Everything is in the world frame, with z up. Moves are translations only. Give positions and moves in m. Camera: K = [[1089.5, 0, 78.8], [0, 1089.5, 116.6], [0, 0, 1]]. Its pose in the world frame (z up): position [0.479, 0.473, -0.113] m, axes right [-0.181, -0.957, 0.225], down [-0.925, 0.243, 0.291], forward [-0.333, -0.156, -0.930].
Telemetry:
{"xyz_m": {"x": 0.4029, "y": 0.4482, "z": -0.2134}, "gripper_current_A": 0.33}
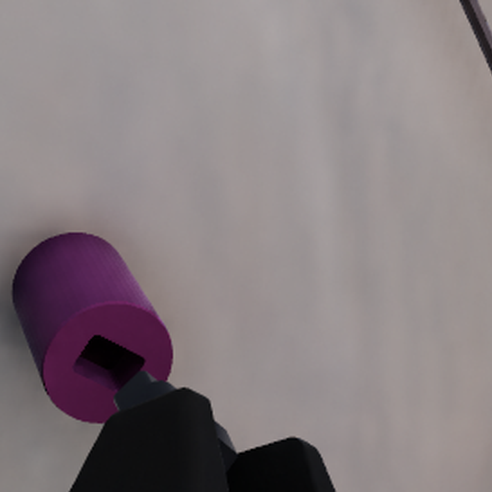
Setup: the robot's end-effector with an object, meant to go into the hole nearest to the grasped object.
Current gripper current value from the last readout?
0.33 A
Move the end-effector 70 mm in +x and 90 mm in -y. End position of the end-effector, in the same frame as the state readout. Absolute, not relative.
{"x": 0.4729, "y": 0.3582, "z": -0.2134}
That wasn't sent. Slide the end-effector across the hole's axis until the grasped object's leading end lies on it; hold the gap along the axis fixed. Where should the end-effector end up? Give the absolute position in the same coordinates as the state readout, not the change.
{"x": 0.3937, "y": 0.4485, "z": -0.2134}
